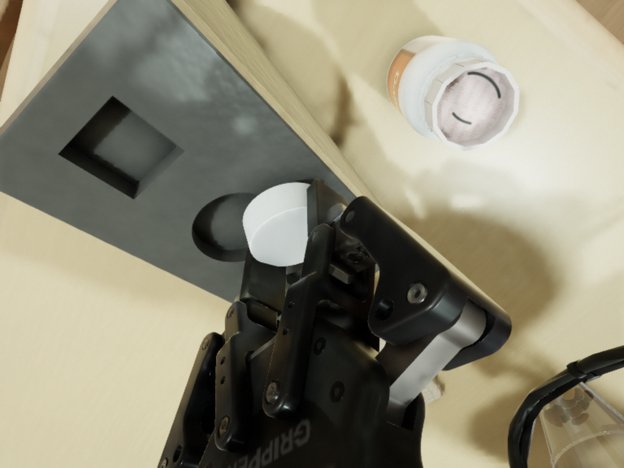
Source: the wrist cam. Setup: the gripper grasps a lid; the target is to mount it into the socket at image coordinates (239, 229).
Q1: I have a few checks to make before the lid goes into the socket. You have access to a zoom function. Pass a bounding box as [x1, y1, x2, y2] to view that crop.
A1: [130, 70, 410, 350]
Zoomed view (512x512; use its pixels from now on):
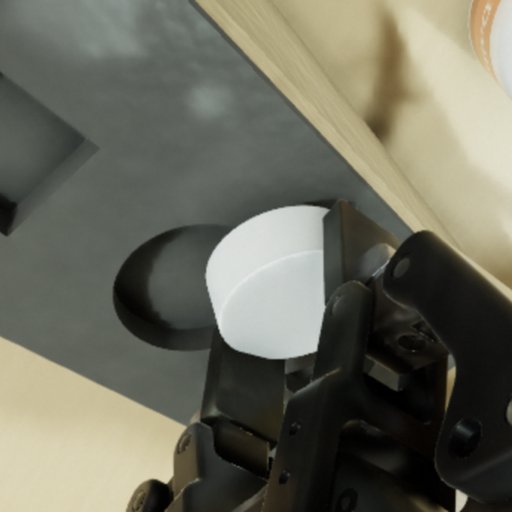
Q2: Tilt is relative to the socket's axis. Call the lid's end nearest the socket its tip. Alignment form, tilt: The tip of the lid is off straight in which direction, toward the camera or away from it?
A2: The tip is off straight by 9° toward the camera.
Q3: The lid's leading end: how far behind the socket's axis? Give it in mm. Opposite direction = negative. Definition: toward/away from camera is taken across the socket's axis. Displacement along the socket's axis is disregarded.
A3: -7.7
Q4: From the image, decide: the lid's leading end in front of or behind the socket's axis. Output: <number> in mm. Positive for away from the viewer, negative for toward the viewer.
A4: -7.7
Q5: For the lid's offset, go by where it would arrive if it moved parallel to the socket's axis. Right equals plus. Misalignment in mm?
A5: 25.4 mm
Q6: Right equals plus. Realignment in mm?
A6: -25.4 mm
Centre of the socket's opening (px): (199, 292)
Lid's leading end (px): (284, 264)
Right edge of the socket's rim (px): (278, 268)
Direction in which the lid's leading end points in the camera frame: [-0.30, -0.75, 0.59]
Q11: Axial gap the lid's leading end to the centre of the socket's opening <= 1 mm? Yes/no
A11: No
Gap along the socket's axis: 7.6 mm
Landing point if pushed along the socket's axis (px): (278, 247)
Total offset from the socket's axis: 26.5 mm
